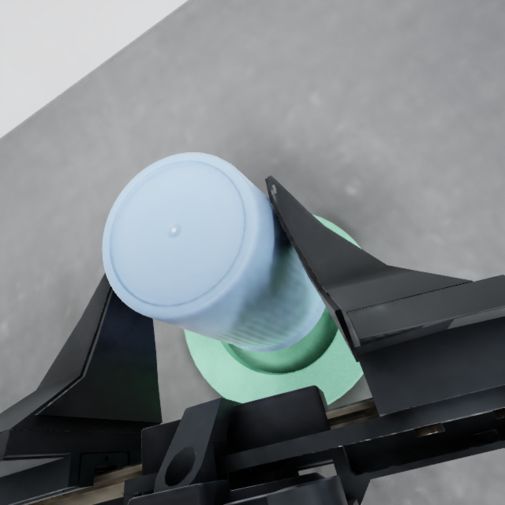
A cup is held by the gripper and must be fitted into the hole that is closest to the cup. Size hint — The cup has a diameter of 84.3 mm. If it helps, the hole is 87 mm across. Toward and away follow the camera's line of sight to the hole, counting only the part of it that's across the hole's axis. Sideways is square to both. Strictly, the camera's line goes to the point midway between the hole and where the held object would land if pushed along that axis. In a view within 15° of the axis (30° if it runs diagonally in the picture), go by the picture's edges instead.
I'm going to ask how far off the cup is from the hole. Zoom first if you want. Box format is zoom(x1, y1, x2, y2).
zoom(140, 120, 450, 430)
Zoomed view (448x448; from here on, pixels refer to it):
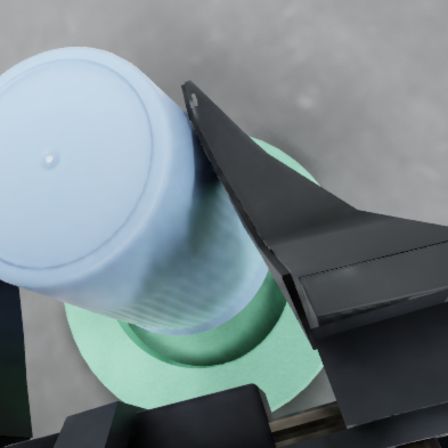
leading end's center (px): (176, 235)
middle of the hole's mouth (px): (192, 266)
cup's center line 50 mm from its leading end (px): (137, 211)
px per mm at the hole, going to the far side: 2.1
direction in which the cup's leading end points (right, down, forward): [0.30, 0.26, 0.92]
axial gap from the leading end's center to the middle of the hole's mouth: 11.0 mm
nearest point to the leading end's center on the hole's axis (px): (186, 263)
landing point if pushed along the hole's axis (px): (183, 239)
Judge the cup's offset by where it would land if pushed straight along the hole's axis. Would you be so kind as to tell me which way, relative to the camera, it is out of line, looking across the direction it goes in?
Away from the camera
